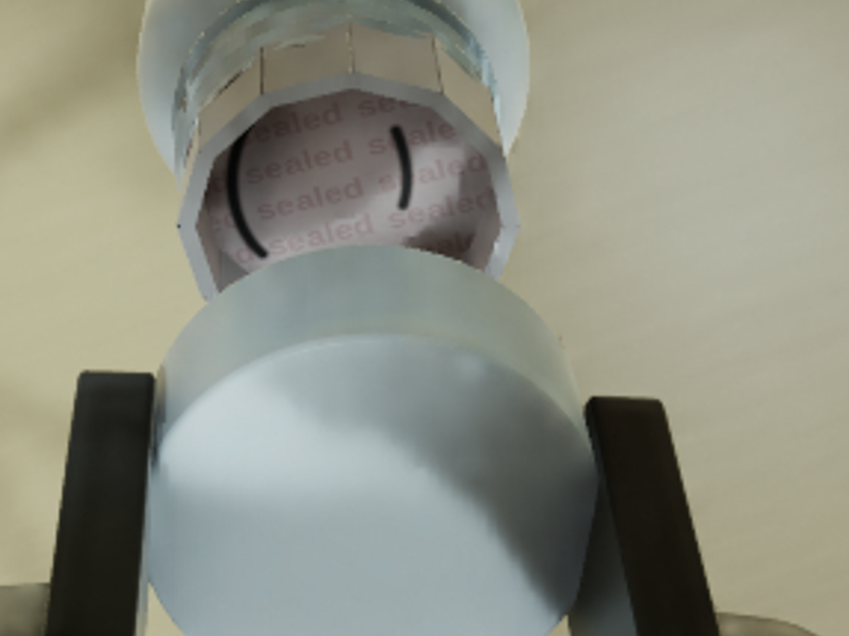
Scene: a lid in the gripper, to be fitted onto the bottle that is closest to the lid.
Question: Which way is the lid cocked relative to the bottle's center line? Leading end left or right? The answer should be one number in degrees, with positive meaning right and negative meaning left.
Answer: -0.1

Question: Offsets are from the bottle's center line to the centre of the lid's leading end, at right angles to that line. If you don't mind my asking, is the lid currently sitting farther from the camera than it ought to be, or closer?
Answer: farther

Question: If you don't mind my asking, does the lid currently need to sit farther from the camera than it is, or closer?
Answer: closer

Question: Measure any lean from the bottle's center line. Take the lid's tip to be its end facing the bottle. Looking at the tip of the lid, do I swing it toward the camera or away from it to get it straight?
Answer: Toward

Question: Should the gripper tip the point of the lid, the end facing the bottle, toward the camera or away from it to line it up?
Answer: Toward the camera
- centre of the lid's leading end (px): (363, 432)
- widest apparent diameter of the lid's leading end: 433 px
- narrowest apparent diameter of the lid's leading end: 355 px
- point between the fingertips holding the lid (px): (366, 447)
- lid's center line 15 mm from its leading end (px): (370, 523)
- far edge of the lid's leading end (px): (374, 599)
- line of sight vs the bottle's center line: 31.4 degrees
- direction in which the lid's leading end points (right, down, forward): [-0.02, -0.50, 0.86]
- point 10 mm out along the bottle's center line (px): (352, 275)
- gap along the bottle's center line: 26.0 mm
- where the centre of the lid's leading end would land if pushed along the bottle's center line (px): (354, 292)
